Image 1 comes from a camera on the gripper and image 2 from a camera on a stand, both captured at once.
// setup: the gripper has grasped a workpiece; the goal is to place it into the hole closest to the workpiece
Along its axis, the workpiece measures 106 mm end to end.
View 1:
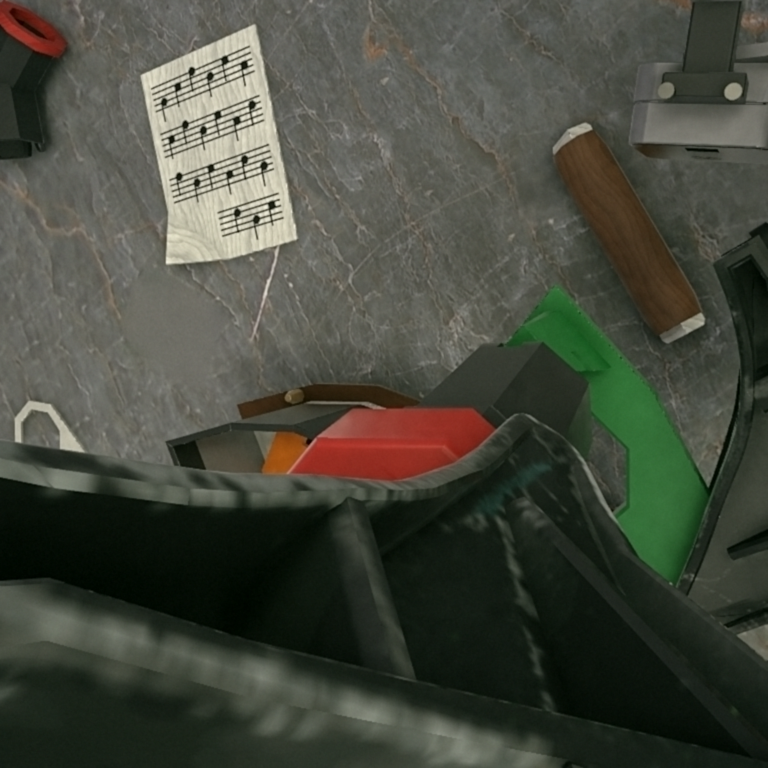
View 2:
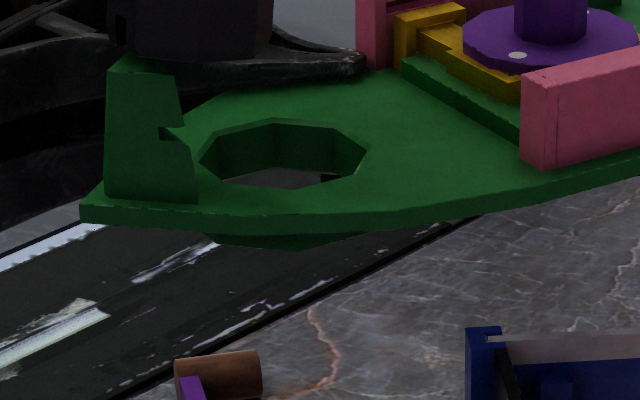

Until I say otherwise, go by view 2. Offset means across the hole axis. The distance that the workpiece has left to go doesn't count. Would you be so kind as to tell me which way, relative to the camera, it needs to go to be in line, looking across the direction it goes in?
Away from the camera

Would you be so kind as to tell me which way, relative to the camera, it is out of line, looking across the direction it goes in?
Toward the camera

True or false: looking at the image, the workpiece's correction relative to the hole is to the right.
True

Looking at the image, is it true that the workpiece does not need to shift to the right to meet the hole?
No

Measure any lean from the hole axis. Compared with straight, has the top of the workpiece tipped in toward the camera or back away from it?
It has tipped 9 degrees back away from the camera.

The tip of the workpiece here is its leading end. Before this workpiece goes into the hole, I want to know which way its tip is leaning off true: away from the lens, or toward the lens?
Toward the lens

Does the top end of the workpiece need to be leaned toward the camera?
Yes

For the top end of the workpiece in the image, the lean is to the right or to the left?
right

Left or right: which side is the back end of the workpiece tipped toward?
Right
